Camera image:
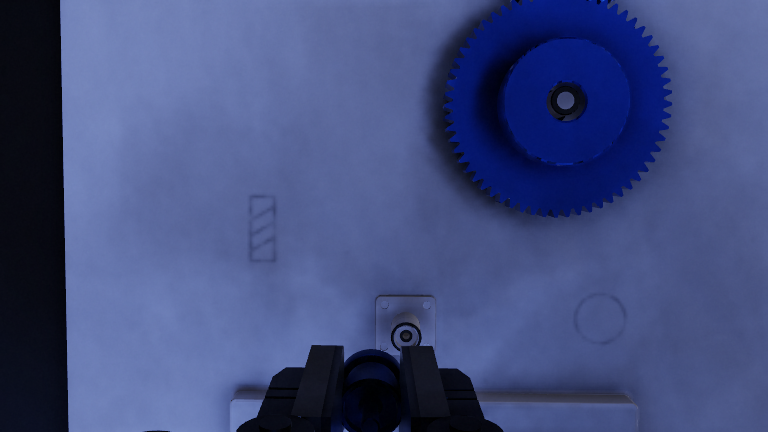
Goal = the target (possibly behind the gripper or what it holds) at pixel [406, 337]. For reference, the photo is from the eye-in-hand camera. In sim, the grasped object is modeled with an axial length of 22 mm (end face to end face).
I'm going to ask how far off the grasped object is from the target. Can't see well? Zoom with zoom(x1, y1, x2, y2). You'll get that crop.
zoom(310, 272, 470, 432)
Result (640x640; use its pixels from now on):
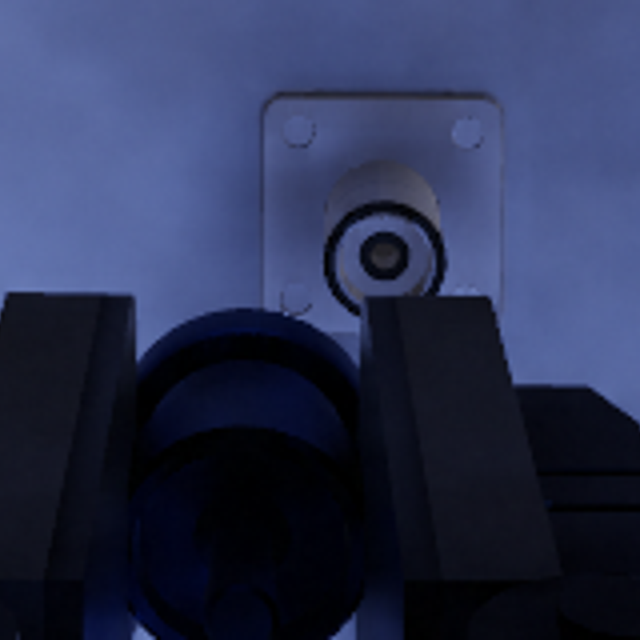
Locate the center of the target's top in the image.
(385, 263)
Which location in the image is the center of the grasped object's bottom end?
(246, 426)
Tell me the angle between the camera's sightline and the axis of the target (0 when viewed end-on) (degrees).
13 deg
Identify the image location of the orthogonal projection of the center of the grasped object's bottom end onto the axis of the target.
(394, 399)
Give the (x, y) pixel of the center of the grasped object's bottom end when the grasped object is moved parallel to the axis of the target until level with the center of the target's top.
(263, 286)
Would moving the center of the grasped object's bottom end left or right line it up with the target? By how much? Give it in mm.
Right, 8.3 mm
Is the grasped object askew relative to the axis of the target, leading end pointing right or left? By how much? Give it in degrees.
Left, 1 deg
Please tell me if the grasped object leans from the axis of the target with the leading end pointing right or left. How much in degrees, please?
Left, 1 deg
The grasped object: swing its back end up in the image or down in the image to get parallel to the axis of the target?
Up
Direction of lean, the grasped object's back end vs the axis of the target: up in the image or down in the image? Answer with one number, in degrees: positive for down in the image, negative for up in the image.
8
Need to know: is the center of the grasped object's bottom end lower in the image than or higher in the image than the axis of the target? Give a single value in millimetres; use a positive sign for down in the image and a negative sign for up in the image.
1.6
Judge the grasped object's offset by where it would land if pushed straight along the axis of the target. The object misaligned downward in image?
Yes
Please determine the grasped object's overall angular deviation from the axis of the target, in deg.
8 deg
